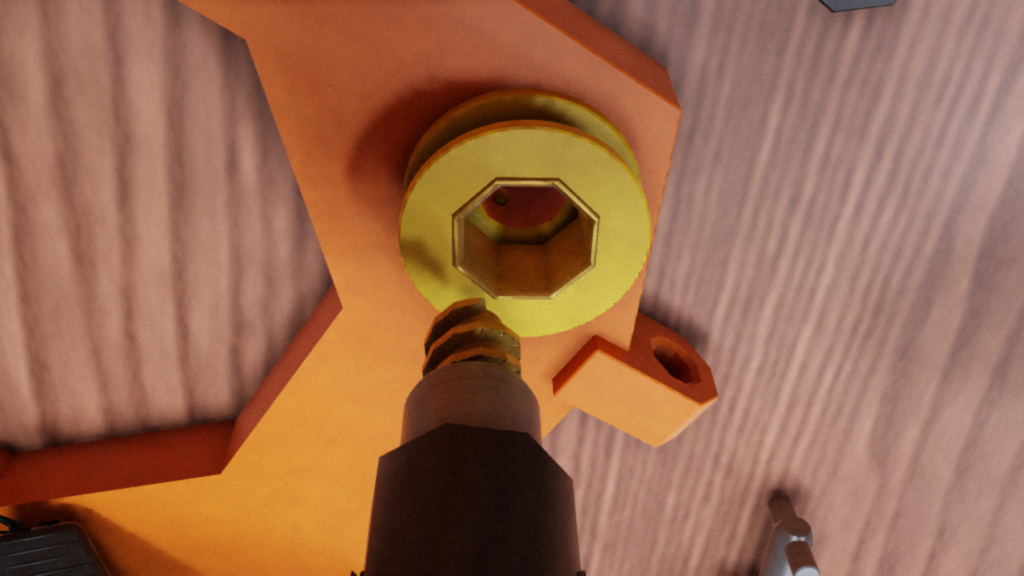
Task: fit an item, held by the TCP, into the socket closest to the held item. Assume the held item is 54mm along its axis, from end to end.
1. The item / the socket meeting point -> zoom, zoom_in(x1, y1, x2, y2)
zoom_in(260, 36, 800, 576)
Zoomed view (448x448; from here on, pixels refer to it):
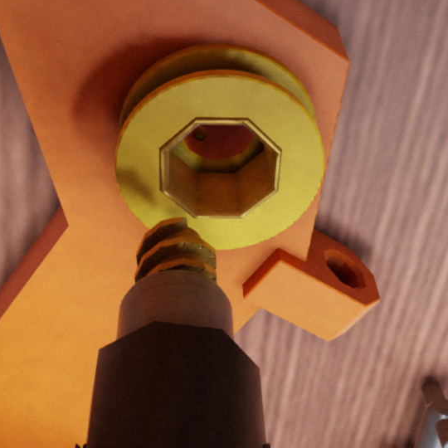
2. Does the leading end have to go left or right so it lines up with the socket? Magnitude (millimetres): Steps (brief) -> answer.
Leading end at x=177, y=243, socket at x=219, y=171
Gap along the axis ≈ 10.3 mm
Pushed straight in, it lands at x=177, y=205
Its miss has a component of 43.1 px left
Scale that way ≈ 6.1 px/mm
Offset = 43.1 / 6.1 = 7.1 mm
=> right, 7.1 mm
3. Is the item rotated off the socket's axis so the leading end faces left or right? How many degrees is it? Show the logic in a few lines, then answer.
Leading end at x=177, y=243
30 mm back along its center line: x=174, y=393
If it were straight, that would be at x=176, y=392
The difference has a component of 1.7 px left
At about 7.88 px/mm, that's 1.7 / 7.88 = 0.2 mm
Its rear end leans asin(0.2 / 30) = 0° that way
=> 0°
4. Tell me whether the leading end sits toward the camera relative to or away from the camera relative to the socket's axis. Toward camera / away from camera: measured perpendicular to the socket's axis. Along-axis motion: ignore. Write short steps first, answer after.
Leading end at x=177, y=243, socket at x=219, y=171
Gap along the axis ≈ 10.3 mm
Pushed straight in, it lands at x=177, y=205
Its miss has a component of 32.6 px away from the camera
Scale that way ≈ 4.99 px/mm
Offset = 32.6 / 4.99 = 6.5 mm
=> away
